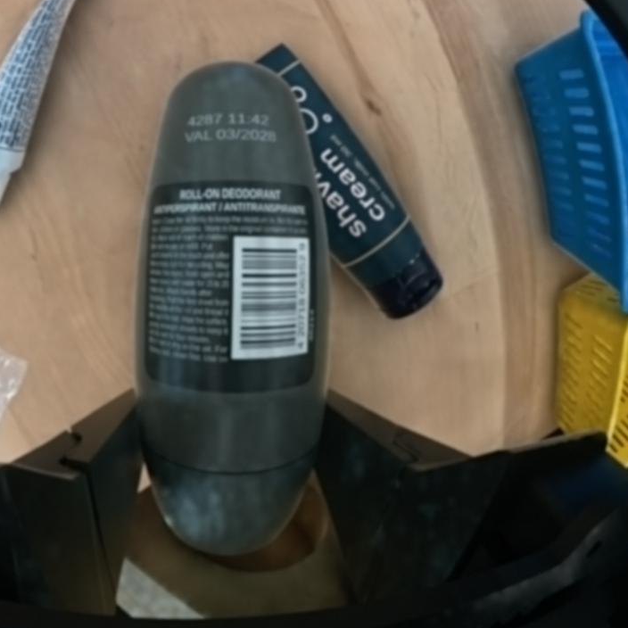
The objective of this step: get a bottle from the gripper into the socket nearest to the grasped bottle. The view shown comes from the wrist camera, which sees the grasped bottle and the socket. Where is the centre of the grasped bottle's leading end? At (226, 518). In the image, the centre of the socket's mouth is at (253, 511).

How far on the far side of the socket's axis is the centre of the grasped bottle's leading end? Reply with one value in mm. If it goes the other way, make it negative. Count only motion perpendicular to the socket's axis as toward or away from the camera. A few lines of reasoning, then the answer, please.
Leading end at (226, 518), socket at (253, 511)
Gap along the axis ≈ 2.2 mm
Pushed straight in, it lands at (226, 523)
Its miss has a component of 13.2 px towards the camera
Scale that way ≈ 2.54 px/mm
Offset = 13.2 / 2.54 = 5.2 mm
Final answer: -5.2

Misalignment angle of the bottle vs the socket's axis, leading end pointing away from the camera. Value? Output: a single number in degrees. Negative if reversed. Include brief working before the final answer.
If it were straight, the bottle would be seen about 42° from end-on
It's seen about 50° from end-on
Its rear end leans 50 - 42 = 8° away from the camera, so its leading end points towards the camera
Final answer: -8

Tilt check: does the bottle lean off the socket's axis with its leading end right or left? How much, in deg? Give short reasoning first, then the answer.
Leading end at (226, 518)
50 mm back along its center line: (231, 345)
If it were straight, that would be at (231, 356)
The difference has a component of 1.1 px left
At about 4.58 px/mm, that's 1.1 / 4.58 = 0.2 mm
Its rear end leans asin(0.2 / 50) = 0° that way
Final answer: 0°

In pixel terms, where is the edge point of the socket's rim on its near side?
(251, 572)

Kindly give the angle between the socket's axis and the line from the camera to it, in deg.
43°

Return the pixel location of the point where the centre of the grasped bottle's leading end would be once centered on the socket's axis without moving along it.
(254, 506)

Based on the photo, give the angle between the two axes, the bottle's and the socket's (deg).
8°
